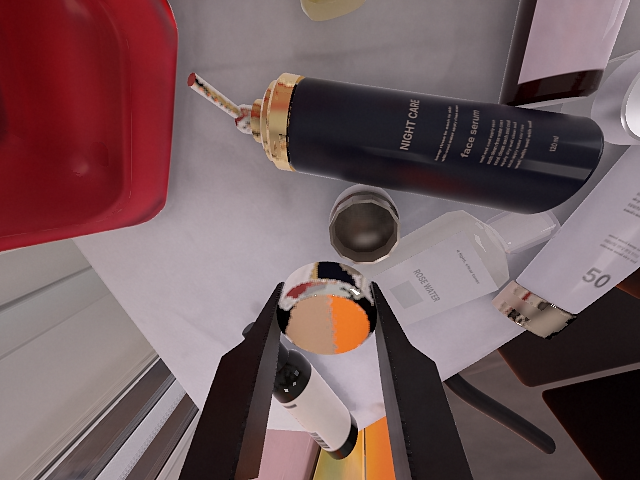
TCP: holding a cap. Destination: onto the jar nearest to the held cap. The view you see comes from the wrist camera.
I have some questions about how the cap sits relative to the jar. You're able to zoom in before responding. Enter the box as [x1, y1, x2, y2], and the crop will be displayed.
[240, 170, 440, 370]
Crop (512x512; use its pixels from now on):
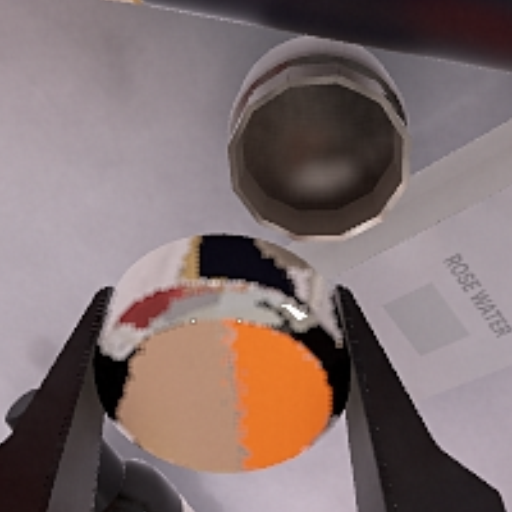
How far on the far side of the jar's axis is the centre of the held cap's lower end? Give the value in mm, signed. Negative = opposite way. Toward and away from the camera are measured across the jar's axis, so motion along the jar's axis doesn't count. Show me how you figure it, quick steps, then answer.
Leading end at (222, 330), jar at (317, 164)
Gap along the axis ≈ 26.9 mm
Pushed straight on, it lands at (239, 249)
Its miss has a component of 93.2 px away from the camera
Scale that way ≈ 4.28 px/mm
Offset = 93.2 / 4.28 = 21.8 mm
Final answer: 21.8
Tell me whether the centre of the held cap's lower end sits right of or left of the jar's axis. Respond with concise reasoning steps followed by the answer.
Leading end at (222, 330), jar at (317, 164)
Gap along the axis ≈ 26.9 mm
Pushed straight on, it lands at (239, 249)
Its miss has a component of 67.6 px left
Scale that way ≈ 4.84 px/mm
Offset = 67.6 / 4.84 = 14.0 mm
Final answer: Left
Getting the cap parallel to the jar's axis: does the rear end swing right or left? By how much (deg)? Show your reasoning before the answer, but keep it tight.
Leading end at (222, 330)
10 mm back along its center line: (221, 376)
If it were straight, that would be at (213, 372)
The difference has a component of 8.0 px right
At about 6.4 px/mm, that's 8.0 / 6.4 = 1.2 mm
Its rear end leans asin(1.2 / 10) = 7° that way, so its leading end points left
Final answer: 7° left
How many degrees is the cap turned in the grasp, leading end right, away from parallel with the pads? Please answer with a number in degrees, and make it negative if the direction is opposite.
0
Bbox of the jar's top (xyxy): [228, 76, 411, 242]
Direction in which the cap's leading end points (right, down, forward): [0.05, -0.47, 0.88]
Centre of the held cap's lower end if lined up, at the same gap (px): (320, 230)
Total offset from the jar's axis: 25.9 mm
